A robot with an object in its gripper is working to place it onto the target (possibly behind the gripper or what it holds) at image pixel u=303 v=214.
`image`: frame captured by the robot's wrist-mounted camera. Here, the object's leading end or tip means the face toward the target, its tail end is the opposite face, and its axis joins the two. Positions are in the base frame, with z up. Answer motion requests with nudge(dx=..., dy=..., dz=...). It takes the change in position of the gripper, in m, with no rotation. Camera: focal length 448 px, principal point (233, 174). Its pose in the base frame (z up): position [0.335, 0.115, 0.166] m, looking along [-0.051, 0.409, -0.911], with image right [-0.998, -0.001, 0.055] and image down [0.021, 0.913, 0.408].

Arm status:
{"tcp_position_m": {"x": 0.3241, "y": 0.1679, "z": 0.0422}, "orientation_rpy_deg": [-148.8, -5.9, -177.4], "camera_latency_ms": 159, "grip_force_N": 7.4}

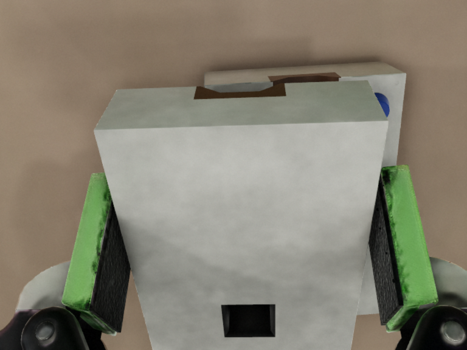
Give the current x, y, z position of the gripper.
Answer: {"x": 0.3241, "y": 0.1679, "z": 0.0422}

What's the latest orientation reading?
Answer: [-148.8, -5.9, -177.4]

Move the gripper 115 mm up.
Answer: nudge(dx=0.0000, dy=0.0000, dz=0.1150)
